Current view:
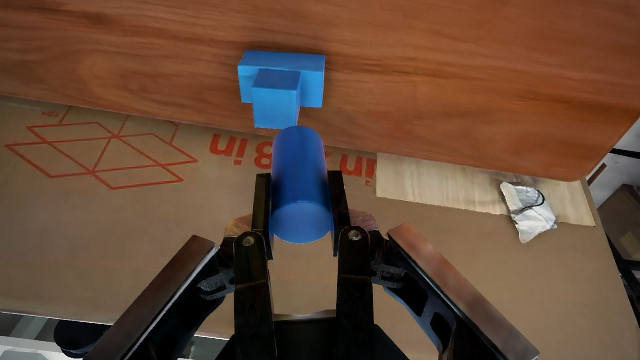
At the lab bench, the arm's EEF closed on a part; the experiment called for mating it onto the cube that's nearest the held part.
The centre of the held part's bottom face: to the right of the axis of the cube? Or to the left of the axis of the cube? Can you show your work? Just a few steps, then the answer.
Leading end at (297, 146), cube at (274, 110)
Gap along the axis ≈ 33.7 mm
Pushed straight on, it lands at (303, 115)
Its miss has a component of 29.5 px to the right
Scale that way ≈ 1.53 px/mm
Offset = 29.5 / 1.53 = 19.3 mm
Final answer: right

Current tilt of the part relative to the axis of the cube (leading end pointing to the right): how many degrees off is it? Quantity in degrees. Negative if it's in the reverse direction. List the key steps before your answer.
Leading end at (297, 146)
50 mm back along its center line: (300, 206)
If it were straight, that would be at (287, 208)
The difference has a component of 12.5 px to the right
At about 2.06 px/mm, that's 12.5 / 2.06 = 6.1 mm
Its tail end leans asin(6.1 / 50) = 7° that way, so its leading end points to the left
Final answer: -7

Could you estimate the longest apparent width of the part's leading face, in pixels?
51 px

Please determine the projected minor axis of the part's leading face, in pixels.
41 px

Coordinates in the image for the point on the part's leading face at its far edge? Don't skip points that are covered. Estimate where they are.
(292, 165)

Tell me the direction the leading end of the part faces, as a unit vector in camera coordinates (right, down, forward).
[-0.07, -0.66, 0.75]
